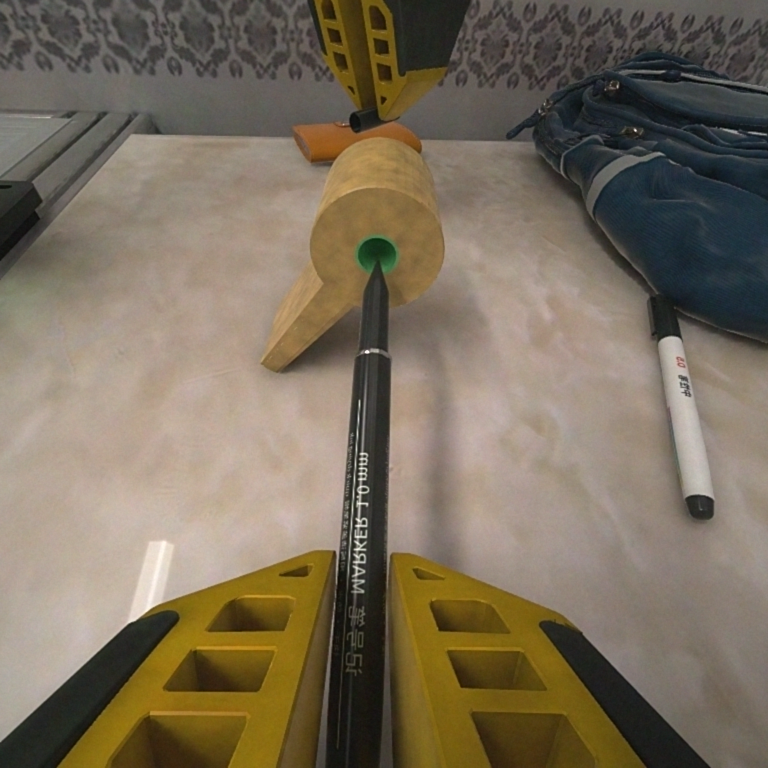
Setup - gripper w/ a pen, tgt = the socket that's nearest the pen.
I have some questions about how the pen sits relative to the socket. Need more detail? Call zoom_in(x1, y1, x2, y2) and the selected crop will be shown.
zoom_in(300, 190, 450, 340)
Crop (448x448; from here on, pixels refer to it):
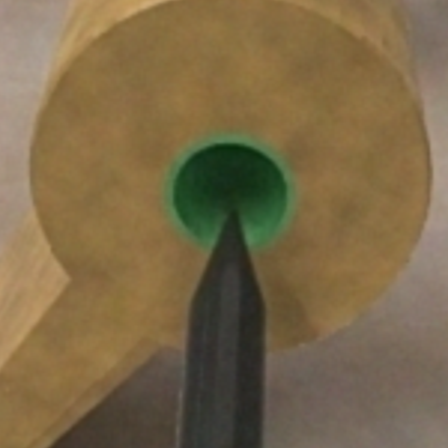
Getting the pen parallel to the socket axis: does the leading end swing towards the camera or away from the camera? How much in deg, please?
11.7° away
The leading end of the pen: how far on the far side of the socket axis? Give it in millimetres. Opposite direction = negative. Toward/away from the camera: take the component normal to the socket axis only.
-1.5
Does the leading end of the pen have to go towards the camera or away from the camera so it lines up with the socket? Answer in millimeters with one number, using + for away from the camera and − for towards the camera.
1.5
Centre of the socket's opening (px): (230, 196)
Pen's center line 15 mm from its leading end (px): (227, 306)
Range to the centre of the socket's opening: 14.2 cm
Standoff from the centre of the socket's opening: 4.6 mm
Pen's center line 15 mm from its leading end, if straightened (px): (229, 283)
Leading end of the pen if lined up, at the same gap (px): (229, 218)
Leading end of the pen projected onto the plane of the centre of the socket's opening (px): (234, 184)
